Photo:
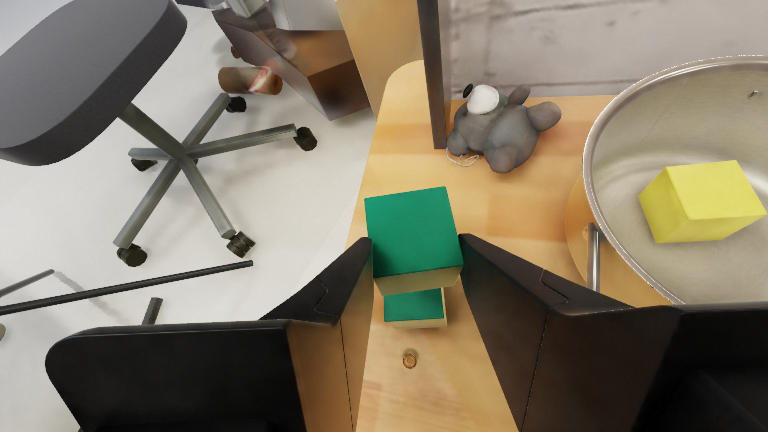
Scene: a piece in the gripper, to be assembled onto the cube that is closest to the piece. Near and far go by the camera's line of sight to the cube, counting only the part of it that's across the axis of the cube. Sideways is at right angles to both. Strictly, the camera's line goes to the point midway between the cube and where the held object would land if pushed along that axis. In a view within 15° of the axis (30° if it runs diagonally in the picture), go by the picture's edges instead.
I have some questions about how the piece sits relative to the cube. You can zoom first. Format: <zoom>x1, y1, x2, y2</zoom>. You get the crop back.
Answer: <zoom>350, 200, 500, 350</zoom>
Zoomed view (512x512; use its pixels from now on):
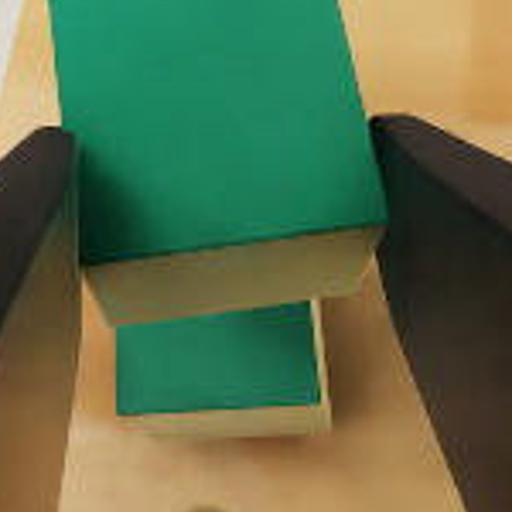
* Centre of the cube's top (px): (210, 306)
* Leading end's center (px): (212, 192)
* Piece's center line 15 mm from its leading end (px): (210, 149)
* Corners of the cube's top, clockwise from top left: (111, 218), (301, 201), (321, 405), (113, 416)
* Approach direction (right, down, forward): [0.23, 0.44, 0.87]
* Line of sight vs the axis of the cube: 16 deg
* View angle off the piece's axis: 18 deg
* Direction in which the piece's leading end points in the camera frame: [0.09, 0.43, 0.90]
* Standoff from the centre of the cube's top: 33 mm
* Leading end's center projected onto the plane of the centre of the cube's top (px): (245, 266)
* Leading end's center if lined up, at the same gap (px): (168, 239)
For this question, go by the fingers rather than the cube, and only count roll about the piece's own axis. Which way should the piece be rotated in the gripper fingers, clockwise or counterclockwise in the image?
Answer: Clockwise
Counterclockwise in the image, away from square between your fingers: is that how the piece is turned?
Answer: Yes
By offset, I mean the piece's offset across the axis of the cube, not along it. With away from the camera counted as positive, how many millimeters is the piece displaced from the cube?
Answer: 3 mm
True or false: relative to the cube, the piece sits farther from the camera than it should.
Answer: True
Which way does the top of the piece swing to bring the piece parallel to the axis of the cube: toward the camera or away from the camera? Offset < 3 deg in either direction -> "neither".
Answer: Away
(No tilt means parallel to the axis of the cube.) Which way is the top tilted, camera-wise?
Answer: Toward the camera.
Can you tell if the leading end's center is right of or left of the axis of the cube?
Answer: Right
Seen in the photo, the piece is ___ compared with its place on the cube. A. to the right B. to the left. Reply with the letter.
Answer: A
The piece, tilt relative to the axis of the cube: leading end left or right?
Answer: Left
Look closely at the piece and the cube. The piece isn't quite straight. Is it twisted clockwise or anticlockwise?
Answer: anticlockwise
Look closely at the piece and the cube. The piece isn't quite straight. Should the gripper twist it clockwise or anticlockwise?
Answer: clockwise
